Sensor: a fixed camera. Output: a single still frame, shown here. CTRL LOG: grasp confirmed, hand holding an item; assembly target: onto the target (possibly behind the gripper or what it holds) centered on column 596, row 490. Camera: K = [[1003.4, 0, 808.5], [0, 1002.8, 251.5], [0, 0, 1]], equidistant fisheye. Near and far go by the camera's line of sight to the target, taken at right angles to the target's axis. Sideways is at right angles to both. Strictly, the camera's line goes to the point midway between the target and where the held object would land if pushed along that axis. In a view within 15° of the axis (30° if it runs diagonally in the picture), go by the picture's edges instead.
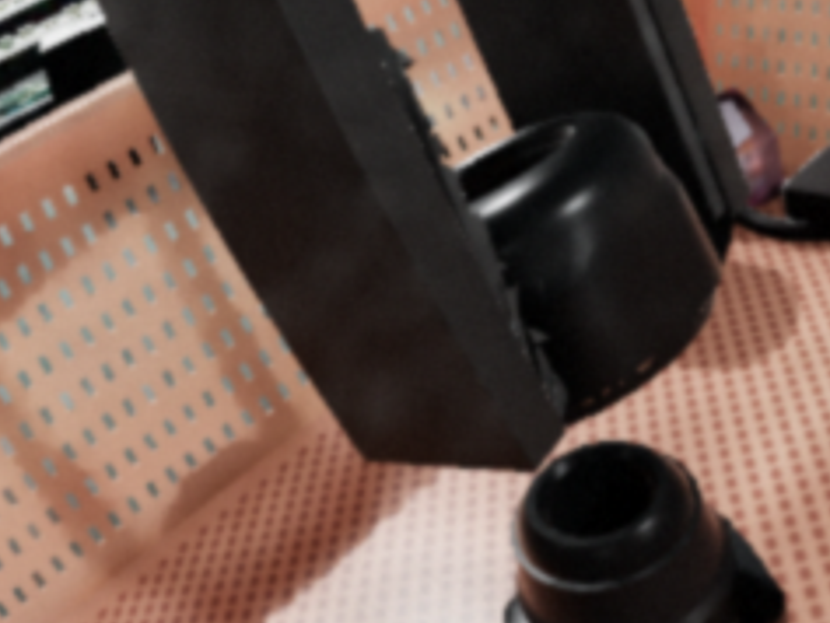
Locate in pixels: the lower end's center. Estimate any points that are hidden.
x=585, y=347

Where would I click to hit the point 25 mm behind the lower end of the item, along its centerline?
x=491, y=180

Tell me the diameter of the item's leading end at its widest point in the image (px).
293 px

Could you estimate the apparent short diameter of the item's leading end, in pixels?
118 px

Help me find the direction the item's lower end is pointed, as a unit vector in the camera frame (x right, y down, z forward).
[0.37, 0.83, 0.41]

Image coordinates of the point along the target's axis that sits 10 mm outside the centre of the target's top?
x=577, y=436

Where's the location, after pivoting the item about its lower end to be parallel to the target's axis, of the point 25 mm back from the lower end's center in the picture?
x=536, y=176

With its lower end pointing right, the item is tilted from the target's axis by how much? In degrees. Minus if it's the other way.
12

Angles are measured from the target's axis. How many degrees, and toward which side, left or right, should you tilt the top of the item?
12 degrees, right

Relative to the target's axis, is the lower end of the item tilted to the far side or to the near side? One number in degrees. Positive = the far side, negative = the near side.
-11

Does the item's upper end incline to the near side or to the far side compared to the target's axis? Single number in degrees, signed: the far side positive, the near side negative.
11

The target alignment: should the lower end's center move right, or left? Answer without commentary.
left

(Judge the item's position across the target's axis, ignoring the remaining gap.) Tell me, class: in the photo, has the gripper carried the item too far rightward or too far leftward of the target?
It has carried it too far rightward.

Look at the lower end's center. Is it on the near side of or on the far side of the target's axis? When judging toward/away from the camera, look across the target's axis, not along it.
far side
